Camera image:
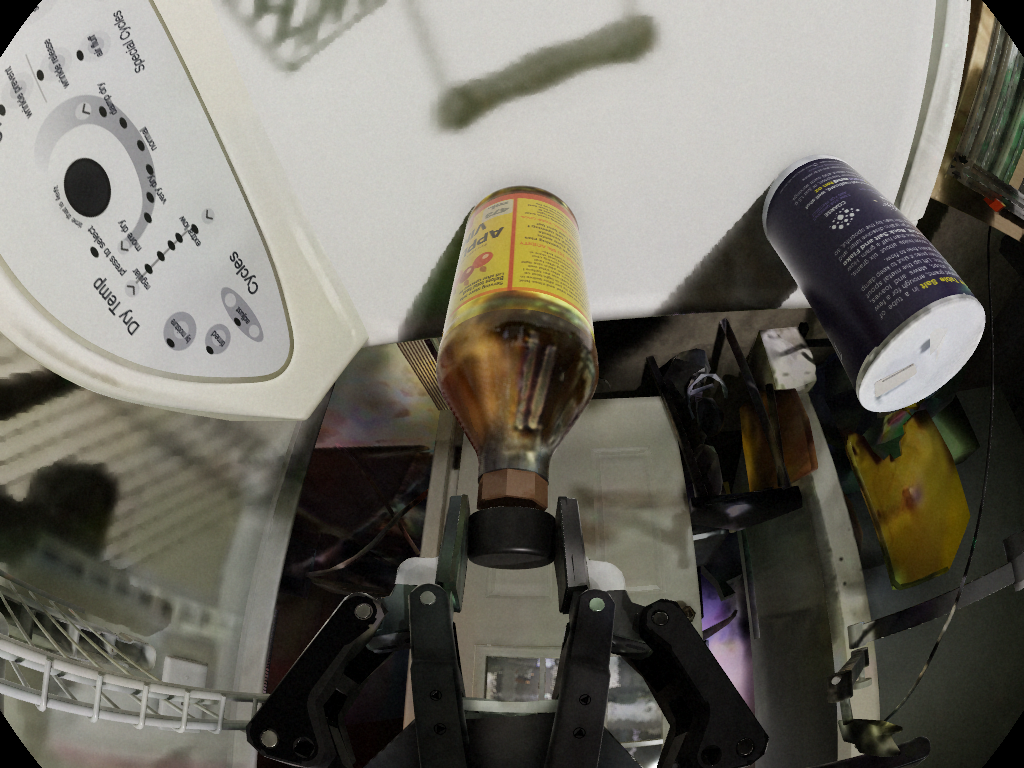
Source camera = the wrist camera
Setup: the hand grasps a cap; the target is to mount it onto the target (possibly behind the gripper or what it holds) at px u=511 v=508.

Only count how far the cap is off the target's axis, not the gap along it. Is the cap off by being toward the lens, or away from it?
Away from the lens, 3 mm.
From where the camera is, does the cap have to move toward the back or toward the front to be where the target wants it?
front
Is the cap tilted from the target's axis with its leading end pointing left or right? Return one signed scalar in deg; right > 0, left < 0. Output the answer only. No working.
-1
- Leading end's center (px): (511,520)
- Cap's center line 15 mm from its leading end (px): (511,560)
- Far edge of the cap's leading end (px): (511,532)
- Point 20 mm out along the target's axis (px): (509,562)
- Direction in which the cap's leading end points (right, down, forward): [0.02, -0.80, 0.60]
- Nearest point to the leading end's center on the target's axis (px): (511,518)
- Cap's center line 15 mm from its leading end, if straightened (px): (510,560)
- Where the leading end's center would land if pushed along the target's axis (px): (512,510)
